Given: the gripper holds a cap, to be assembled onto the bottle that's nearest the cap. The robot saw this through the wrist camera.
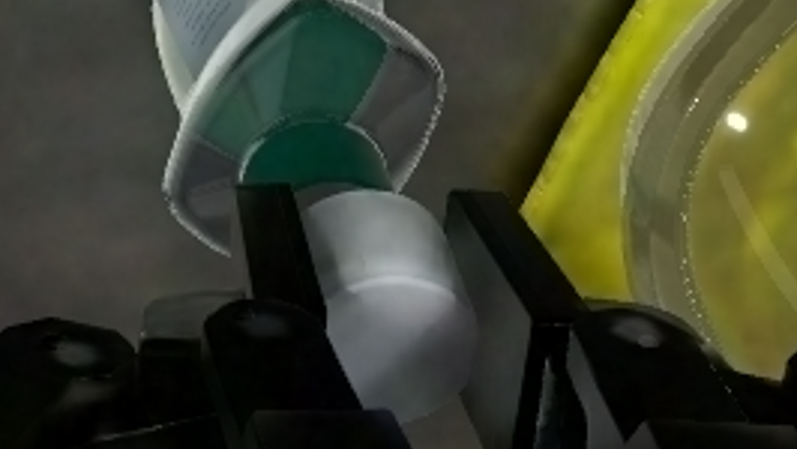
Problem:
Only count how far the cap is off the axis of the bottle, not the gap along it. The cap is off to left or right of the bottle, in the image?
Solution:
Right
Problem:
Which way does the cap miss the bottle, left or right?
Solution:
right
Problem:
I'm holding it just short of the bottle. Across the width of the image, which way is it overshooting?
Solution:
To the right.
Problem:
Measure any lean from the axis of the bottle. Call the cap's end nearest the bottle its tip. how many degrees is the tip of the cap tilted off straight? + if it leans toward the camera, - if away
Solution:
+4.8°
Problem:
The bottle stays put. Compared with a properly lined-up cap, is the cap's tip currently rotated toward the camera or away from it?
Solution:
The tip is rotated 4.8° toward the camera.
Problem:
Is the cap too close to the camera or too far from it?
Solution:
Too far
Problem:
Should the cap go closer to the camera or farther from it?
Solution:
Closer
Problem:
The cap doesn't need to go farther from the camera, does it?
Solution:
No, it doesn't.
